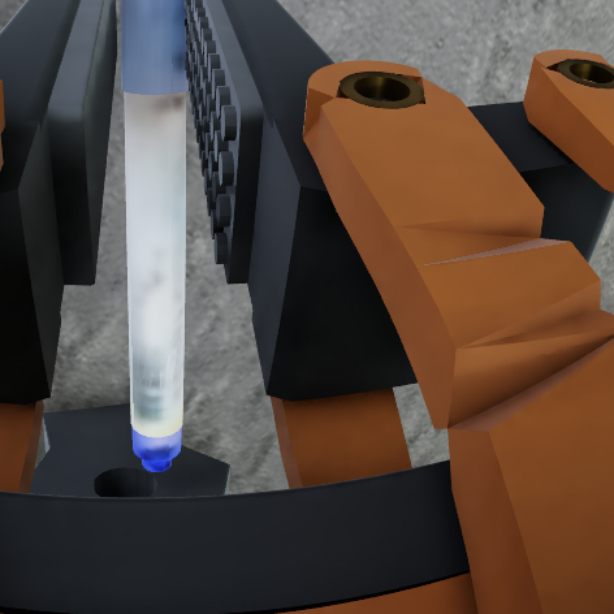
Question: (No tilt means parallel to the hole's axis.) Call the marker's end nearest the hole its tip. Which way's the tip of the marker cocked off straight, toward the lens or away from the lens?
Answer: Away

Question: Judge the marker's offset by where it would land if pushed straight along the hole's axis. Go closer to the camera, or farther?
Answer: Farther.

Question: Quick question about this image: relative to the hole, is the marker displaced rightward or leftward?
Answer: It's displaced rightward.

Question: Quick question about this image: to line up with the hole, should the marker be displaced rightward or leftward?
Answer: It should be displaced leftward.

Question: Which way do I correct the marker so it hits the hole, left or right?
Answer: left
